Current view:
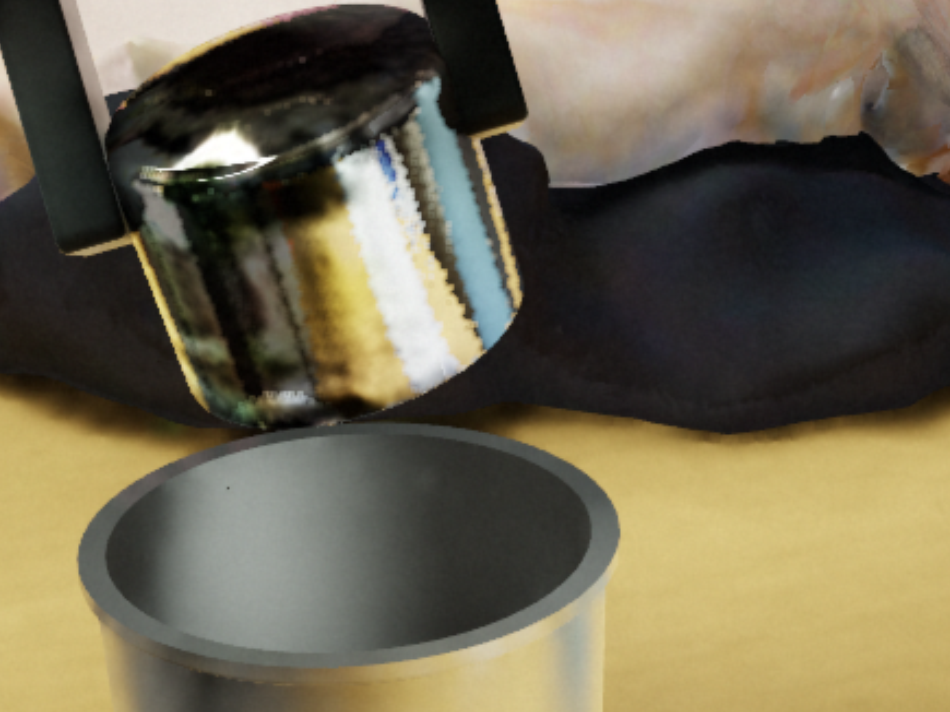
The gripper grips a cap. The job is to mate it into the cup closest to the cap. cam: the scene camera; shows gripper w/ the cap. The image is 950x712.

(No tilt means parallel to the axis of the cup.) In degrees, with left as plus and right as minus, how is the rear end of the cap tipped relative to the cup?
+14°

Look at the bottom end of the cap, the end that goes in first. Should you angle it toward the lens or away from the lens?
toward

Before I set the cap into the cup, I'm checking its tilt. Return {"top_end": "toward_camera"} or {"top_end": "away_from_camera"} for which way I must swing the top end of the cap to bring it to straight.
{"top_end": "away_from_camera"}

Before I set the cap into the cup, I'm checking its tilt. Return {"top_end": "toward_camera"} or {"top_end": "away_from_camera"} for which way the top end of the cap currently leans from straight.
{"top_end": "toward_camera"}

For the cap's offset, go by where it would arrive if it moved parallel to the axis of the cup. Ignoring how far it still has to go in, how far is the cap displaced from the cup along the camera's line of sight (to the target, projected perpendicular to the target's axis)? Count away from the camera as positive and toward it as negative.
+11.6 mm

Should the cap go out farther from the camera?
No

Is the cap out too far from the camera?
Yes

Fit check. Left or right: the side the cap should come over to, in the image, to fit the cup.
Left
